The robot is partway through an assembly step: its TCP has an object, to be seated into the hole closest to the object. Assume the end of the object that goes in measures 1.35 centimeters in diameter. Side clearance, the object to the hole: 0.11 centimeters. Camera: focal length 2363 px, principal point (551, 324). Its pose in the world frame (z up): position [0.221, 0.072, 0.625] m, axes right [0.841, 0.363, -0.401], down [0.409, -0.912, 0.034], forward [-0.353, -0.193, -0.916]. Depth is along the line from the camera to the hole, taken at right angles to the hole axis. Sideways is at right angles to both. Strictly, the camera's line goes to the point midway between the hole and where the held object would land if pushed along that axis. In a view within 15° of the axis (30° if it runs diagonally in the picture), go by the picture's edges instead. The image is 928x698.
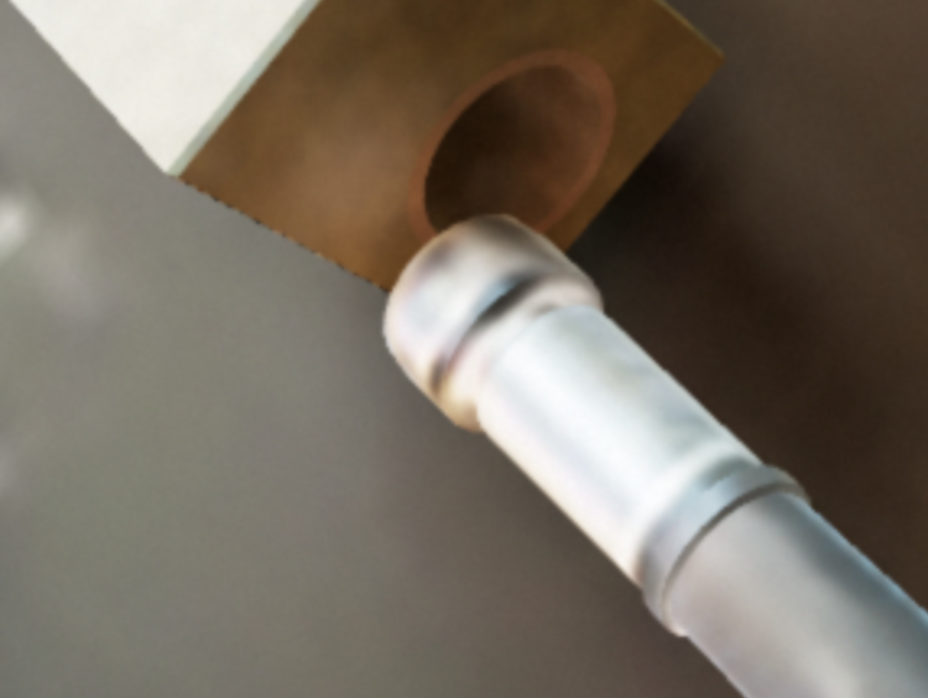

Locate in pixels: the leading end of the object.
(452, 283)

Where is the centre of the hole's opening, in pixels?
(513, 158)

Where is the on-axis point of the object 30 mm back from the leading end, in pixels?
(722, 546)

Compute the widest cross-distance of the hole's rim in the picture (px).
216 px

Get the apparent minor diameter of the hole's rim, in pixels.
134 px

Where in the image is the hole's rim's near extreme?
(465, 107)

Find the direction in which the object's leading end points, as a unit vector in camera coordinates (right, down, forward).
[-0.59, -0.56, 0.58]

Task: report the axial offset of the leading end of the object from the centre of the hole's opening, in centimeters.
0.69 cm

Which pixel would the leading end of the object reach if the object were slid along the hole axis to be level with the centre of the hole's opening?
(399, 228)

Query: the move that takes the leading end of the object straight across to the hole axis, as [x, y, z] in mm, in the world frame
[3.7, 7.2, -6.2]

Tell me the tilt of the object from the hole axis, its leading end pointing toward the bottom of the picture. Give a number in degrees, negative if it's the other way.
1

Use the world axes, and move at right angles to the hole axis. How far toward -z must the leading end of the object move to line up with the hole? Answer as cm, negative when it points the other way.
0.62

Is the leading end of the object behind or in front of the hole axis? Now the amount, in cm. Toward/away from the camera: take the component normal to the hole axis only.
In front, 0.37 cm

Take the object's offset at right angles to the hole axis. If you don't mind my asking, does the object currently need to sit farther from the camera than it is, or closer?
farther

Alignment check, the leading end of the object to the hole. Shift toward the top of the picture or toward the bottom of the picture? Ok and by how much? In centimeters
Up, 0.95 cm

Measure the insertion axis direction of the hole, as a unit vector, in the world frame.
[-0.93, 0.21, -0.31]
